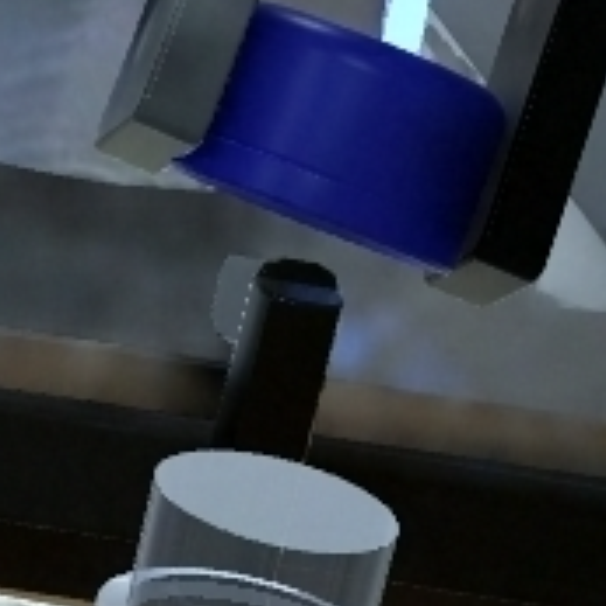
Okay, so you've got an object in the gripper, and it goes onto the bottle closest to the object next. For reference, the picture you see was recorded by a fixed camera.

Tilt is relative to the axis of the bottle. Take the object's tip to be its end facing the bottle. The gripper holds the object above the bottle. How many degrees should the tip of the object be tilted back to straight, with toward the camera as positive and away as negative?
-19°
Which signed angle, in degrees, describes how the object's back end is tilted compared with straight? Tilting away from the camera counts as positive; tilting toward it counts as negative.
+19°
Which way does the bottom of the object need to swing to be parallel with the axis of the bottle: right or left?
right
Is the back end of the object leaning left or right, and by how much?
Right, 7°
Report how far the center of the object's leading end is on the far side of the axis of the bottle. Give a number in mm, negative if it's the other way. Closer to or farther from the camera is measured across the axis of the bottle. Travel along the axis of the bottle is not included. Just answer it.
8.4
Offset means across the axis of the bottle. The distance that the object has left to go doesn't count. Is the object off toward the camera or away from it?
away
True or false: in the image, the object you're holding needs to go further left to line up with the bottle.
False
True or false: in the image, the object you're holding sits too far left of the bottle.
True
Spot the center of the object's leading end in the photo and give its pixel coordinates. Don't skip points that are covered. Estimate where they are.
[306, 219]
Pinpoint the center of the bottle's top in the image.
[276, 500]
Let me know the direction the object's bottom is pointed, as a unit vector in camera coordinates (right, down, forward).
[-0.36, 0.93, 0.01]
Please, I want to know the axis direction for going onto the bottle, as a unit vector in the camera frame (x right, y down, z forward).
[-0.23, 0.91, 0.34]
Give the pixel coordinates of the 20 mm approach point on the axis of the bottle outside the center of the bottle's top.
[323, 313]
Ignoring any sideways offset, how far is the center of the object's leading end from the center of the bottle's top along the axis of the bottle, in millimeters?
26.4 mm
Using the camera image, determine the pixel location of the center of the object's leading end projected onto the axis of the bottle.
[339, 253]
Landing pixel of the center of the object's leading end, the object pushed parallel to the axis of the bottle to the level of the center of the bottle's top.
[244, 463]
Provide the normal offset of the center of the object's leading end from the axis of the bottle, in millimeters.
9.2
